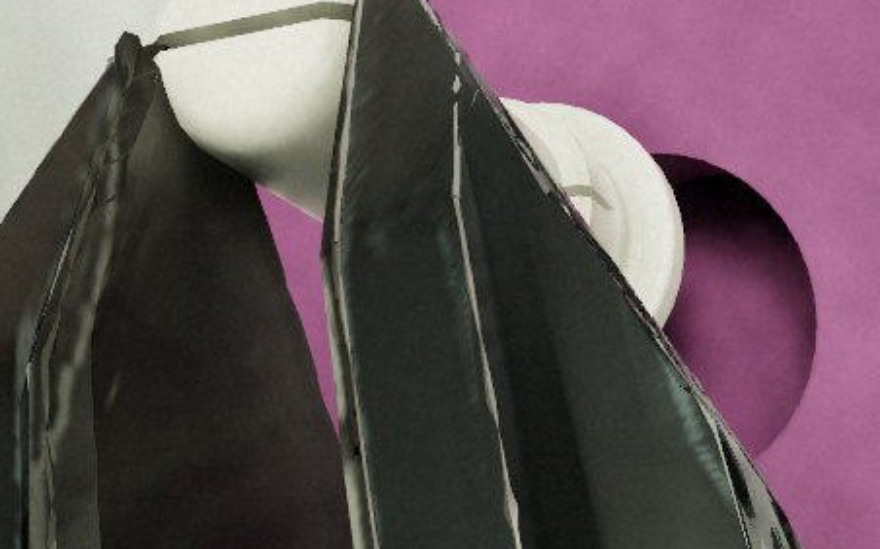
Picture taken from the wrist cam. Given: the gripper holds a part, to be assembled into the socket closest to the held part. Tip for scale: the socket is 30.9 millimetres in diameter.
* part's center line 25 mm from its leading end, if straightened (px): [405, 243]
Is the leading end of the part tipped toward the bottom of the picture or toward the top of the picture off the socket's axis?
down
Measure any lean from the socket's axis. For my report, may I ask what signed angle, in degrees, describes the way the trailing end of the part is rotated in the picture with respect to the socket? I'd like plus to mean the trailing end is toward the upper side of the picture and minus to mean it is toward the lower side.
+12°
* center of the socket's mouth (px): [653, 318]
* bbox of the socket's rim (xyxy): [507, 153, 816, 489]
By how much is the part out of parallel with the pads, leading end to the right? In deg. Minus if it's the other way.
1
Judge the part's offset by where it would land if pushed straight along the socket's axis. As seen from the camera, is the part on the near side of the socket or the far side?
far
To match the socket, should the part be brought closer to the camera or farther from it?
Closer
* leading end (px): [545, 259]
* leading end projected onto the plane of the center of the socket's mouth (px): [570, 261]
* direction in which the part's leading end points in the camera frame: [0.39, 0.38, 0.84]
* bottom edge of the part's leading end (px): [524, 406]
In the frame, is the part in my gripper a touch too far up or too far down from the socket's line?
up
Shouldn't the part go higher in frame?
No
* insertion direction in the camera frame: [0.51, 0.17, 0.84]
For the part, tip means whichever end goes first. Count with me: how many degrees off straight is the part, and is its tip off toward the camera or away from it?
6 degrees, away from the camera.
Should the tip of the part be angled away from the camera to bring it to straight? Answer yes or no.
no
